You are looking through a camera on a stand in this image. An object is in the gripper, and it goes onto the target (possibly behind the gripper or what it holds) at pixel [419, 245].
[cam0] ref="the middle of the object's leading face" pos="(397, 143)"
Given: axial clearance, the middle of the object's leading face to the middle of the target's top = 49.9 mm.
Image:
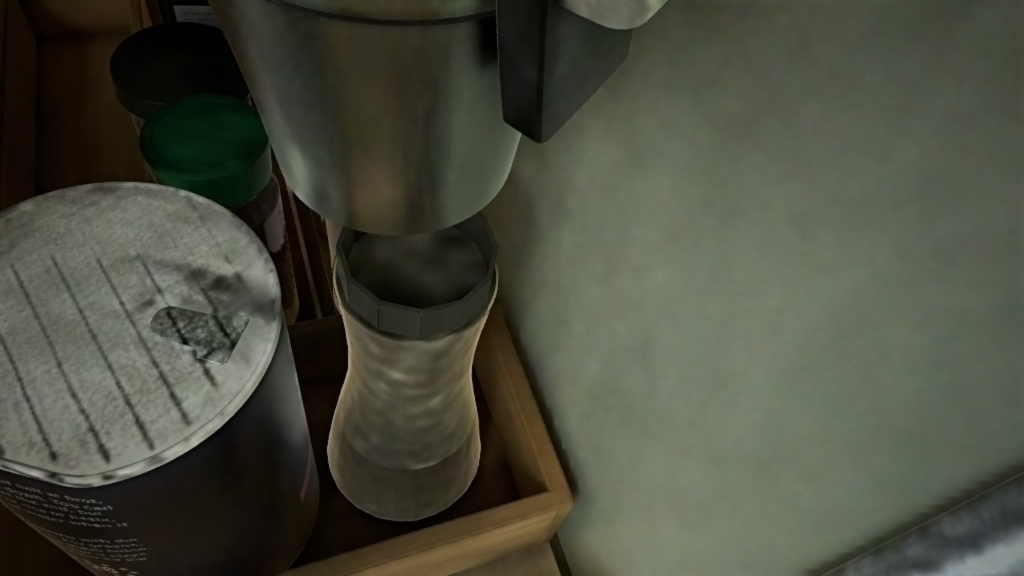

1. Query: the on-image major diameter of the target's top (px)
161 px
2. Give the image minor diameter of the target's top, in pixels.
125 px
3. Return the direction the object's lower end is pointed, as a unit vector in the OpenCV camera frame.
[-0.11, 0.54, 0.83]
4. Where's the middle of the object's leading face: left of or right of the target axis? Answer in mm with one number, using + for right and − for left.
-6.1
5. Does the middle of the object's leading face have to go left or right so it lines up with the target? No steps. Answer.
Right
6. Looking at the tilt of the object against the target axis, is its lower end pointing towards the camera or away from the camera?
Away
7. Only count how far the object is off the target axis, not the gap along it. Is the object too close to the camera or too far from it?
Too close
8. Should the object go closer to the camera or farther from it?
Farther
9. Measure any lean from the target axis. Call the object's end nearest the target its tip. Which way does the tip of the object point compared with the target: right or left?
Right
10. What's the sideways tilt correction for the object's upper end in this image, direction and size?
Right, 2°
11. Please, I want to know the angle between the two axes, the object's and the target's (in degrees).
3 deg
